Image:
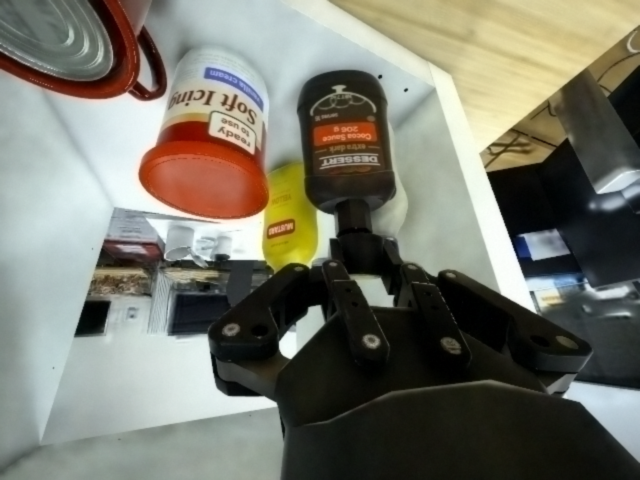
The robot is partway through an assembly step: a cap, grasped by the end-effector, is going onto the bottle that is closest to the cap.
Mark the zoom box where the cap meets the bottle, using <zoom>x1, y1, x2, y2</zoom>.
<zoom>310, 200, 410, 300</zoom>
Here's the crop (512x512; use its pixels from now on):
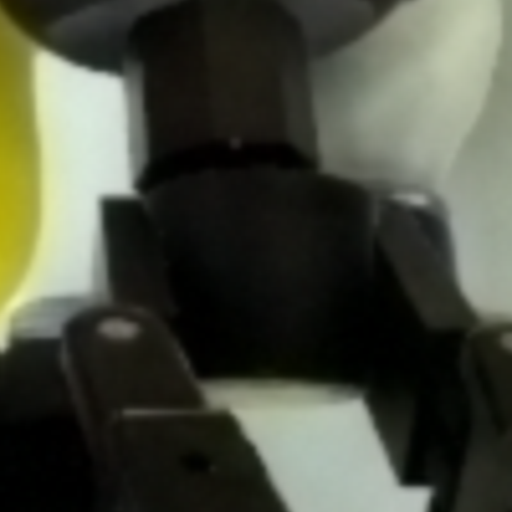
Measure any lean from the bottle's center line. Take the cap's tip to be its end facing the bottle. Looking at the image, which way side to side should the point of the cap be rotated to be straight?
Left
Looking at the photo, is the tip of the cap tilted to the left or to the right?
To the right.
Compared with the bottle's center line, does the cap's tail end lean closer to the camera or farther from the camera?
farther
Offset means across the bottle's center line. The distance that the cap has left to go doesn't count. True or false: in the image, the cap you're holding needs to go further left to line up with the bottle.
True
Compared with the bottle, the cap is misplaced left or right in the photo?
Right
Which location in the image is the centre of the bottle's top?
(225, 177)
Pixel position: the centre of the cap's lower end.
(256, 204)
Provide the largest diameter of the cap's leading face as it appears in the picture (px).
236
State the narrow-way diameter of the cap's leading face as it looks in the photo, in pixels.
68
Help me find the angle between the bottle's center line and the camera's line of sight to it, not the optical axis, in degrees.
68
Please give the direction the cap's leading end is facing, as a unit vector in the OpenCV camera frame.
[0.04, -0.96, 0.29]
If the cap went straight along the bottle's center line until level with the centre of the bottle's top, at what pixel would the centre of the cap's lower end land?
(253, 172)
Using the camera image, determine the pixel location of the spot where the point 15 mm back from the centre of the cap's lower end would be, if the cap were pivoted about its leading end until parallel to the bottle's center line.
(268, 309)
